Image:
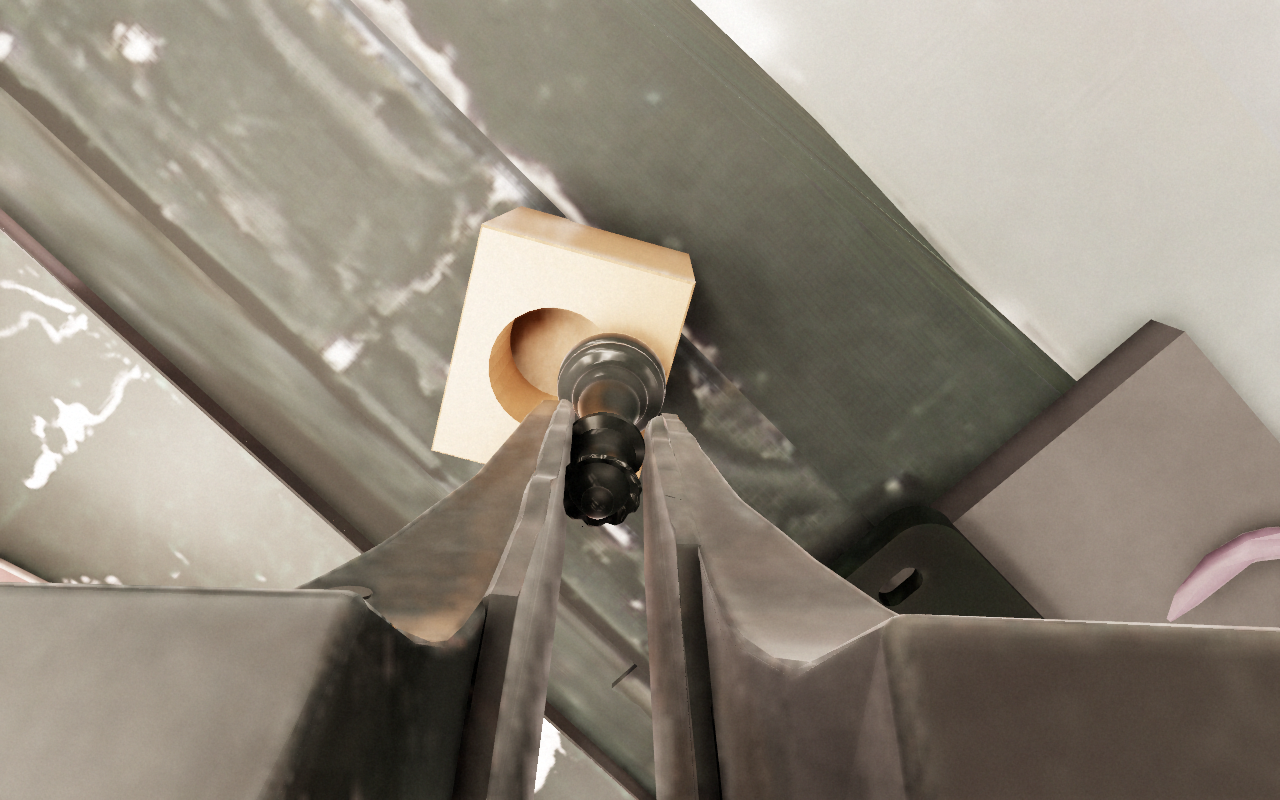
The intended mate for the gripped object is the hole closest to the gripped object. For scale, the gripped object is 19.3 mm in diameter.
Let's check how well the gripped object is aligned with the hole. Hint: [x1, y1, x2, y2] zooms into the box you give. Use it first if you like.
[500, 170, 930, 600]
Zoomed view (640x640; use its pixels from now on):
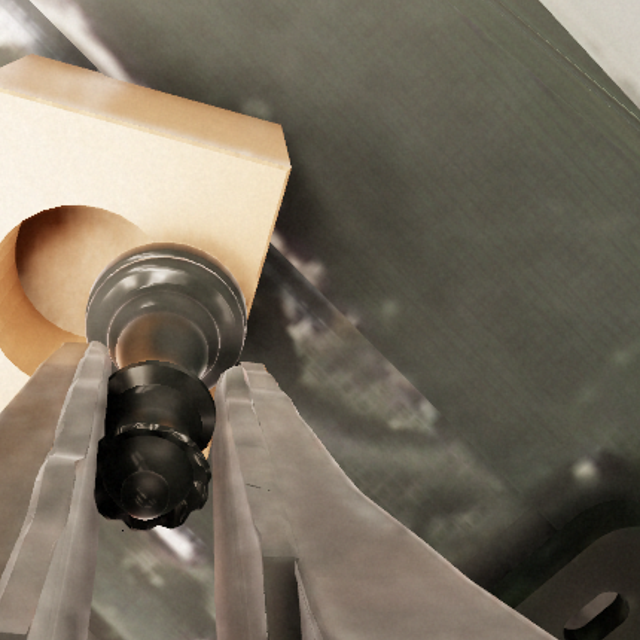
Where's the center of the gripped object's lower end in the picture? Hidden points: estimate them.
[167, 313]
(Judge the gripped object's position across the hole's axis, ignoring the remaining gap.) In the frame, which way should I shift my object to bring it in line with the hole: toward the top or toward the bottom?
top
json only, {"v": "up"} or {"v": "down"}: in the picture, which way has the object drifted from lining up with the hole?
{"v": "down"}
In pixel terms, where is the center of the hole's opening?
[78, 299]
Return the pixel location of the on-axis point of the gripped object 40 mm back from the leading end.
[144, 498]
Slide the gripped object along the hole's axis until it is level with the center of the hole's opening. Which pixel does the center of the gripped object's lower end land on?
[168, 308]
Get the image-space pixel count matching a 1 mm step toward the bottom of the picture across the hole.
7.9
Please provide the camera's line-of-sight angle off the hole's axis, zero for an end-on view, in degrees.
15°
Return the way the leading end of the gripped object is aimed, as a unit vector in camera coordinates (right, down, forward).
[0.03, -0.46, 0.89]
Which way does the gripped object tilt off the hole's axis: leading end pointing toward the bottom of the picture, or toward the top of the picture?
up
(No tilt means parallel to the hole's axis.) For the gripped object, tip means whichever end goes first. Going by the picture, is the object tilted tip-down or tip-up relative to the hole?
tip-up
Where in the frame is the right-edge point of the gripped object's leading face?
[247, 314]
